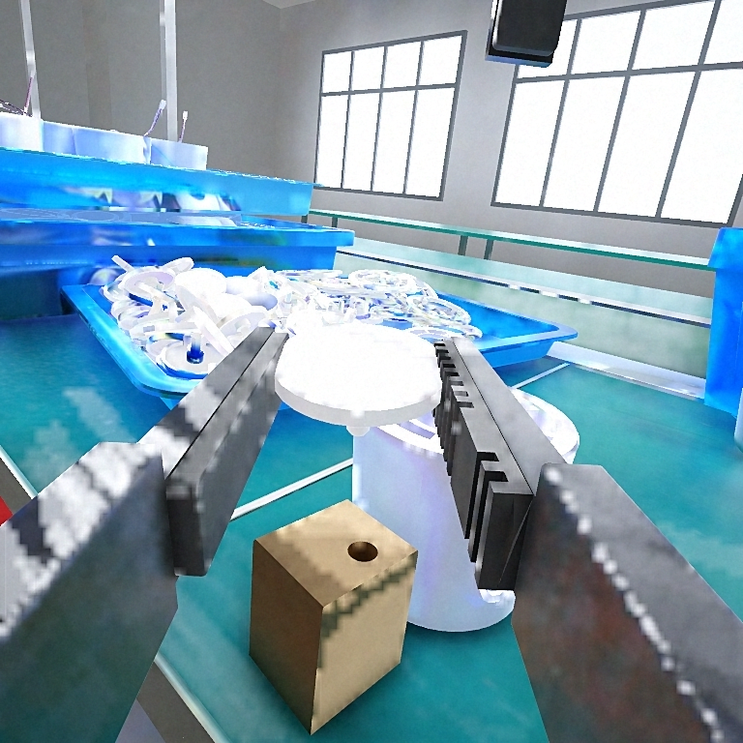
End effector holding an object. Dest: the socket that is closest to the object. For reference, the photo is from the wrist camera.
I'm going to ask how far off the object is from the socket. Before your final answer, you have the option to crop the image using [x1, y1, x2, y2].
[140, 280, 510, 650]
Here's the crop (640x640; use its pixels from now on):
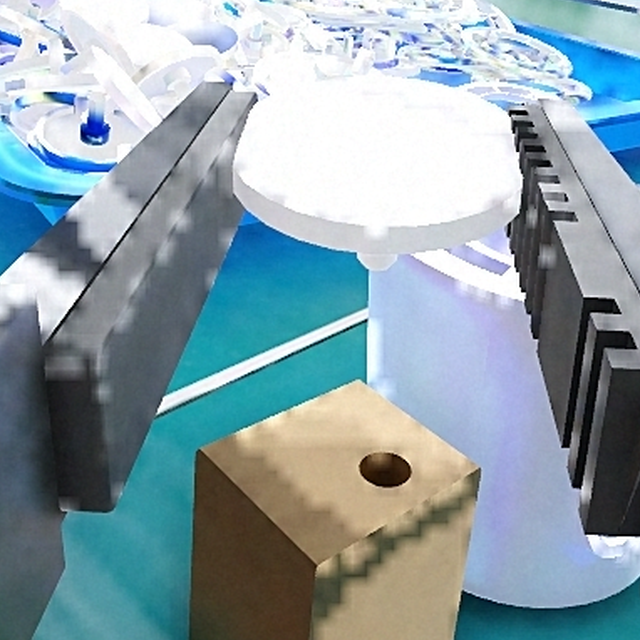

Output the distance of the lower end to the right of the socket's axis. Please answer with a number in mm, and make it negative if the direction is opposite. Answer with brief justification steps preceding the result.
Lower end at x=377, y=262, socket at x=385, y=469
Gap along the axis ≈ 27.2 mm
Pushed straight in, it lands at x=355, y=457
Its miss has a component of 30.6 px to the left
Scale that way ≈ 8.03 px/mm
Offset = 30.6 / 8.03 = 3.8 mm
Final answer: -3.8

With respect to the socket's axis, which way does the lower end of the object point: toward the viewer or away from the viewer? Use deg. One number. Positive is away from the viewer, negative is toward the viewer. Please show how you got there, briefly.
If it were straight, the object would be seen about 64° from end-on
It's seen about 53° from end-on
Its top leans 64 - 53 = 11° toward the viewer, so its lower end points away from the viewer
Final answer: 11

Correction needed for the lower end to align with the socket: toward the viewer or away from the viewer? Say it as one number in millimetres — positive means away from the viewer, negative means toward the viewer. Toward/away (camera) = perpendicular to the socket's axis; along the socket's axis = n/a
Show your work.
Lower end at x=377, y=262, socket at x=385, y=469
Gap along the axis ≈ 27.2 mm
Pushed straight in, it lands at x=355, y=457
Its miss has a component of 7.9 px away from the viewer
Scale that way ≈ 5.3 px/mm
Offset = 7.9 / 5.3 = 1.5 mm
Final answer: -1.5

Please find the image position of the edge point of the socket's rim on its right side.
x=411, y=472

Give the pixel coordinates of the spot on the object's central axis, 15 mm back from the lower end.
x=382, y=149

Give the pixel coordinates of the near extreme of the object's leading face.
x=375, y=274

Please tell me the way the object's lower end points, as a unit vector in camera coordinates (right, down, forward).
[-0.05, 0.87, 0.49]

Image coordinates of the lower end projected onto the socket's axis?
x=409, y=272

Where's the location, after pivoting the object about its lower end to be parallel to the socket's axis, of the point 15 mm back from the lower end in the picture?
x=390, y=139

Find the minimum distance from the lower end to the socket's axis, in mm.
4.1 mm
